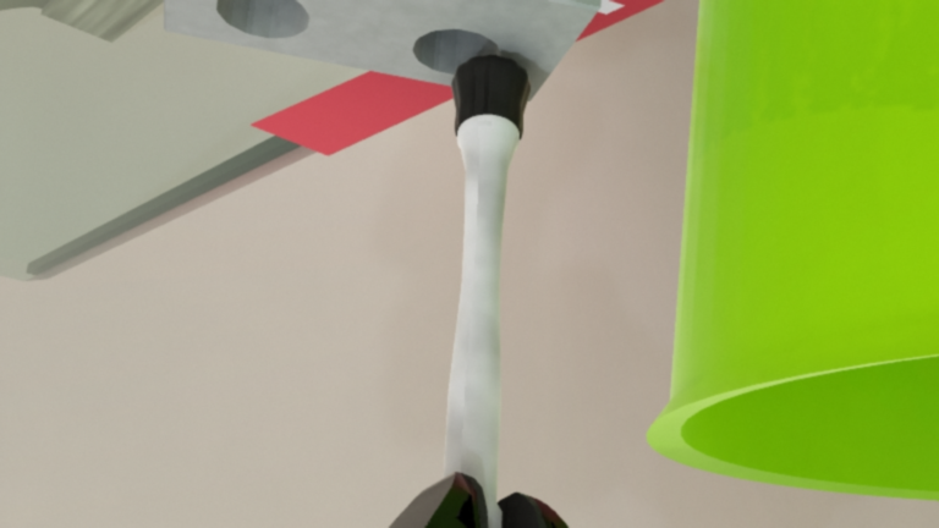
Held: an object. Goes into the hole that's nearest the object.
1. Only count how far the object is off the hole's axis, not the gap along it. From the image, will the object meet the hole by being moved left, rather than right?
Yes

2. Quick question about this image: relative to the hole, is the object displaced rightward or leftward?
It's displaced rightward.

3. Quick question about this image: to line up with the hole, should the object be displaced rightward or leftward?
It should be displaced leftward.

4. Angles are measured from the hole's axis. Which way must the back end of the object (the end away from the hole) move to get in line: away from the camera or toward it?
Away from the camera

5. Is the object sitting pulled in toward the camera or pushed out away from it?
Pushed out away from the camera, 3.6 mm.

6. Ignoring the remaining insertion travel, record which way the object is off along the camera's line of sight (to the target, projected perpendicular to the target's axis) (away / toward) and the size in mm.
Away, 3.6 mm

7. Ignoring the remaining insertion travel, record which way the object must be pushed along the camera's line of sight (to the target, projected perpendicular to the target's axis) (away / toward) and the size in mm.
Toward, 3.6 mm
